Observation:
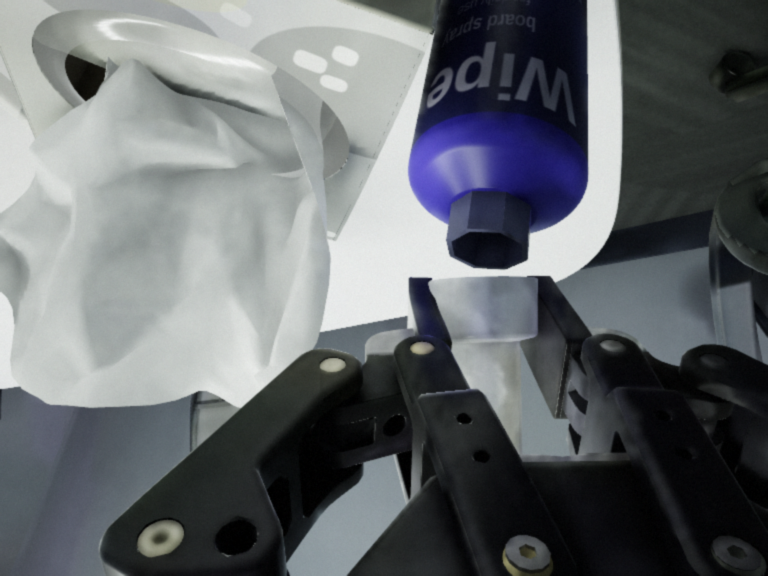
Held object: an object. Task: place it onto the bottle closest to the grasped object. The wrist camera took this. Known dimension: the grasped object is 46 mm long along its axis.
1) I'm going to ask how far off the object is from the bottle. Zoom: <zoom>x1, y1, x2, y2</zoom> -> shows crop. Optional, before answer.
<zoom>360, 190, 620, 450</zoom>
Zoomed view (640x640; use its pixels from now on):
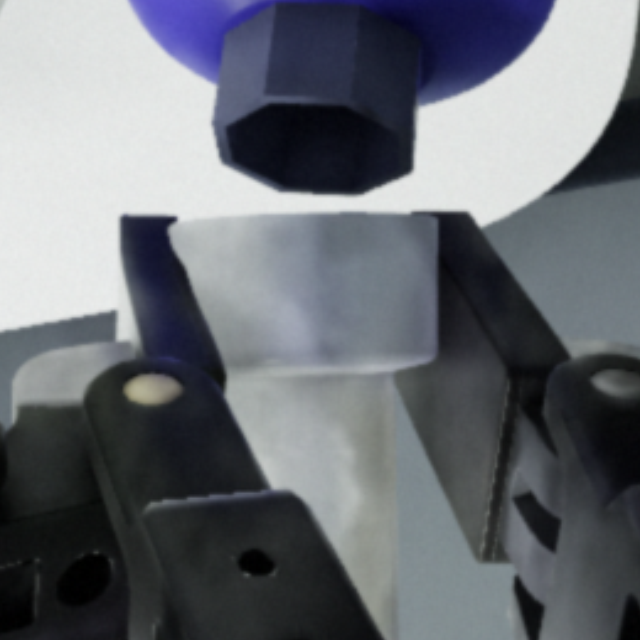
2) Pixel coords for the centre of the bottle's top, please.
[313, 148]
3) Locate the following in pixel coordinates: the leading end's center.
[301, 221]
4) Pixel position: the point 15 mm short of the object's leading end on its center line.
[305, 361]
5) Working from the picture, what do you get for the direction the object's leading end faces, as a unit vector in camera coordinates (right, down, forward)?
[-0.02, -1.00, 0.05]
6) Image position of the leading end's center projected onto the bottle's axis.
[304, 223]
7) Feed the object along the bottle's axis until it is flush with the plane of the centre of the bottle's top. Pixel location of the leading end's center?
[310, 146]
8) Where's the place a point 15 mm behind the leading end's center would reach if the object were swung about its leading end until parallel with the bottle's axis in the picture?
[286, 350]
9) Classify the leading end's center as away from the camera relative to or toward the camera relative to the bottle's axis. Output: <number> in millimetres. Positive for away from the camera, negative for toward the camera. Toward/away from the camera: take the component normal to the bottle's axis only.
-0.5
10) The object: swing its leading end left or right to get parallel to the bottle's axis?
right
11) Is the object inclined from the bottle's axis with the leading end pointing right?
no
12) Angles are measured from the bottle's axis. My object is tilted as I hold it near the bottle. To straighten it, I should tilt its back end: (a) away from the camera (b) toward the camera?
b
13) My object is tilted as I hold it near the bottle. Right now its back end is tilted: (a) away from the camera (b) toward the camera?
a
